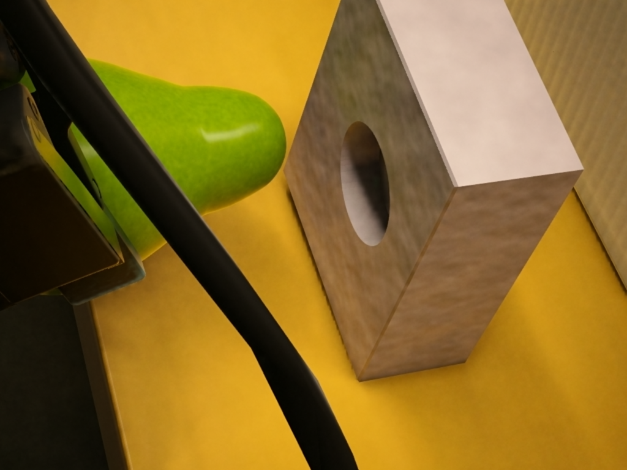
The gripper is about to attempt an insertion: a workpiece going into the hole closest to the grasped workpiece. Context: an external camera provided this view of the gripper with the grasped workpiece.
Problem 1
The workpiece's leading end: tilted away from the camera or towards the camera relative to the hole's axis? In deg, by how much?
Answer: Towards, 4°

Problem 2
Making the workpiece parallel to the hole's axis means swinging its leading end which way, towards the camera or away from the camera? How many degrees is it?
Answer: Away, 4°
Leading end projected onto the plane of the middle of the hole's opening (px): (334, 129)
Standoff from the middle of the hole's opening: 16 mm

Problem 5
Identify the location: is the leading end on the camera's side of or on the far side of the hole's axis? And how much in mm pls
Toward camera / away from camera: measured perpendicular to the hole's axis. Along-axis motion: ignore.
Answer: Far side, 18 mm

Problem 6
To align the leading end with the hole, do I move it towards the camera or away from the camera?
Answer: Towards

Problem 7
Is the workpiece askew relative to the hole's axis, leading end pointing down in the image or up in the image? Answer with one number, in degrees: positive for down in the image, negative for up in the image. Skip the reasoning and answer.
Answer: -3
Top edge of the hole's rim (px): (356, 121)
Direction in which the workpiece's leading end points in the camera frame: [0.95, -0.18, 0.27]
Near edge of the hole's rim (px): (388, 181)
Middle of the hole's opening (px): (364, 183)
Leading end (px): (281, 135)
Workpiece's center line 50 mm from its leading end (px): (112, 164)

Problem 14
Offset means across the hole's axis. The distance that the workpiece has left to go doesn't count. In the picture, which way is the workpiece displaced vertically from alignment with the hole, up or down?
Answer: Up

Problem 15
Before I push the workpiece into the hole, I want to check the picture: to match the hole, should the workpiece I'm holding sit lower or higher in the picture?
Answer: lower
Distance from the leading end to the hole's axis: 25 mm
